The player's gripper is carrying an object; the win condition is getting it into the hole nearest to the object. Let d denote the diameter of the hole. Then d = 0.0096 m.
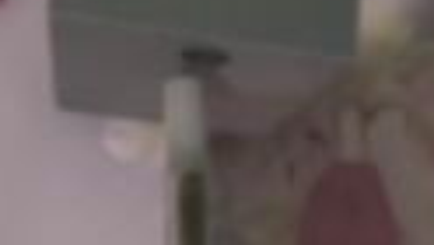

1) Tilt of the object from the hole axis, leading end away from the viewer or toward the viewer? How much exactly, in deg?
12 degrees away
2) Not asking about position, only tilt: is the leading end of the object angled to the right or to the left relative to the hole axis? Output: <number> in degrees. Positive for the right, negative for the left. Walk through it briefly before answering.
Leading end at (185, 85)
30 mm back along its center line: (187, 232)
If it were straight, that would be at (169, 237)
The difference has a component of 17.4 px to the right
At about 5.42 px/mm, that's 17.4 / 5.42 = 3.2 mm
Its tail end leans asin(3.2 / 30) = 6° that way, so its leading end points to the left
Answer: -6
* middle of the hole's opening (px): (205, 56)
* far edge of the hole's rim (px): (204, 64)
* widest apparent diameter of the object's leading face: 41 px
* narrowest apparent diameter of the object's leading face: 19 px
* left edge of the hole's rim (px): (181, 54)
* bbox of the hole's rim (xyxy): [181, 48, 230, 65]
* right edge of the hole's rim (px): (230, 59)
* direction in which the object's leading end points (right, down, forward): [-0.02, -0.93, 0.38]
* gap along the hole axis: 5.5 mm
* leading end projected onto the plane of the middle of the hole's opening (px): (188, 58)
